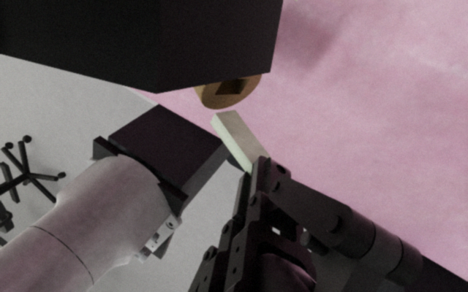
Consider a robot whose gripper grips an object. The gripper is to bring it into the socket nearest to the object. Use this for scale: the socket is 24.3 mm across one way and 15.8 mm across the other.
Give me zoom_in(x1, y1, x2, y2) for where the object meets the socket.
zoom_in(150, 40, 280, 170)
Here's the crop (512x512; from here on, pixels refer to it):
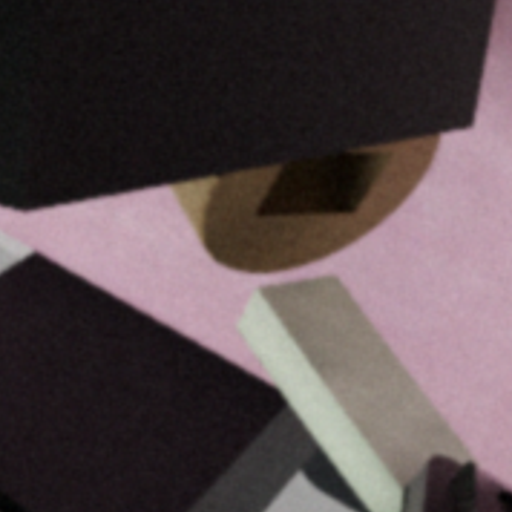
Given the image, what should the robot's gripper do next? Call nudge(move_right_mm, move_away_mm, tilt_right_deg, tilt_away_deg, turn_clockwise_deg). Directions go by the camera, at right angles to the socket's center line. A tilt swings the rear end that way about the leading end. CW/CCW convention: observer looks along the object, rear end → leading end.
nudge(16.7, -0.5, -7, 0, -1)
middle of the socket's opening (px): (325, 184)
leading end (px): (286, 300)
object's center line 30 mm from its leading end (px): (384, 425)
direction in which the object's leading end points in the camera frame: [-0.56, -0.74, 0.38]
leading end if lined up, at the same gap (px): (366, 249)
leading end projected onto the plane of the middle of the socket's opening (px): (247, 234)
